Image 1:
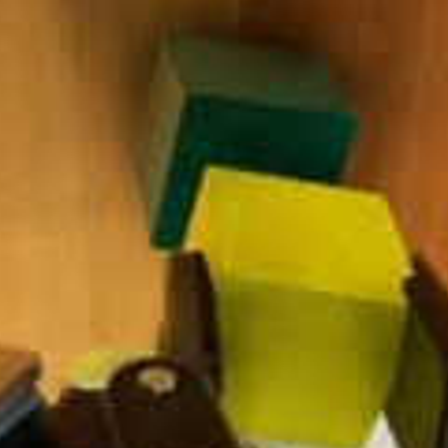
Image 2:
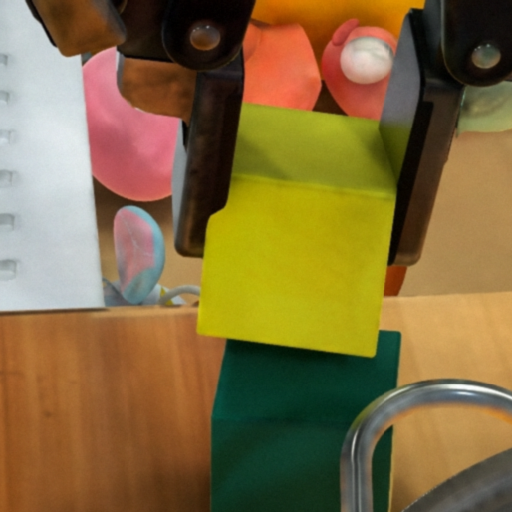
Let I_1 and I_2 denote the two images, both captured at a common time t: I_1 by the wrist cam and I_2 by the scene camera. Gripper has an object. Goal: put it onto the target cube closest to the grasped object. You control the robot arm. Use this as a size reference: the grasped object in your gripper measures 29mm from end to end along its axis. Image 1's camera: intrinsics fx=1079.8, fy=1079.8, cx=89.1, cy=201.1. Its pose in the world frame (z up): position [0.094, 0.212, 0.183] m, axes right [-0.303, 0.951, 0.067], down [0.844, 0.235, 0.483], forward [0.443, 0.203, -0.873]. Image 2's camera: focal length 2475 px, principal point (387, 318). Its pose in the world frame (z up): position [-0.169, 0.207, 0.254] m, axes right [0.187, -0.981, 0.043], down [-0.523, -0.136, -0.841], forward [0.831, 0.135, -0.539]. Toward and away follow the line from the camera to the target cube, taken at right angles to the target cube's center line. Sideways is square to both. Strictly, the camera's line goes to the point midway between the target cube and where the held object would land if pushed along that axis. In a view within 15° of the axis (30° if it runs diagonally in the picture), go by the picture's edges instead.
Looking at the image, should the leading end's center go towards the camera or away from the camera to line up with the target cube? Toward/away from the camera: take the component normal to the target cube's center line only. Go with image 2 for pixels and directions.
Towards

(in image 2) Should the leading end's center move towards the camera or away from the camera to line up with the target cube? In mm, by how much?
8.1 mm towards

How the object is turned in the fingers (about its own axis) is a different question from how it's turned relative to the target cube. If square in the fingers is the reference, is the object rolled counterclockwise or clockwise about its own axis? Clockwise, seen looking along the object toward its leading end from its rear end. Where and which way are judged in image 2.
Clockwise

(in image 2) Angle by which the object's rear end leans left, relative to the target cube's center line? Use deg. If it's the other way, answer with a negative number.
-4.5

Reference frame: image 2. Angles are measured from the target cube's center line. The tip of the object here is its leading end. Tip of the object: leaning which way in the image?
Left

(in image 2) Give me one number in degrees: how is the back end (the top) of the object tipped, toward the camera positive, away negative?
-4.2°

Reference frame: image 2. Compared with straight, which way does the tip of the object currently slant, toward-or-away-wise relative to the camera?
Toward the camera

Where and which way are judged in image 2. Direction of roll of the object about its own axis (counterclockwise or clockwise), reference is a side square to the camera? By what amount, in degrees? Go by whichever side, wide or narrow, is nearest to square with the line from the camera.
2.1 degrees clockwise

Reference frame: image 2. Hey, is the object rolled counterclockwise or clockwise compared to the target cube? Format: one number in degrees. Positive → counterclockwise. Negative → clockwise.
-0.5

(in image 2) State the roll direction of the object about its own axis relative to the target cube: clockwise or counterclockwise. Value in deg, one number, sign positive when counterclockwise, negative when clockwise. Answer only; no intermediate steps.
-0.5
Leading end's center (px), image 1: (271, 252)
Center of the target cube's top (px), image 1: (253, 185)
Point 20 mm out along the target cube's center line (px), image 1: (279, 248)
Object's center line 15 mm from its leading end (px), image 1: (283, 308)
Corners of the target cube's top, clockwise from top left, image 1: (186, 93), (363, 117), (314, 269), (149, 250)
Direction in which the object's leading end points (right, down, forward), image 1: [0.02, -0.54, 0.84]
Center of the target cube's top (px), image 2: (309, 371)
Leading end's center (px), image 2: (293, 305)
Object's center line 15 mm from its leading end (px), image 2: (302, 225)
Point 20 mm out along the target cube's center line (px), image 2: (312, 268)
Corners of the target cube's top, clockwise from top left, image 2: (229, 317), (403, 329), (394, 429), (209, 416)
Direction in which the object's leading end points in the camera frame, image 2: [-0.12, 0.87, 0.47]
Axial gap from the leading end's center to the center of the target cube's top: 7.6 mm
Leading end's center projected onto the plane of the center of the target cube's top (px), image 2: (292, 344)
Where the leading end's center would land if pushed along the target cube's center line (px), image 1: (261, 228)

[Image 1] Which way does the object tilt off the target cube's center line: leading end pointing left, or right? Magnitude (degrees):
6.0 degrees right

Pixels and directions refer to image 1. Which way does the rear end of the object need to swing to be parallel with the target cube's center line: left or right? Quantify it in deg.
6.0 degrees right
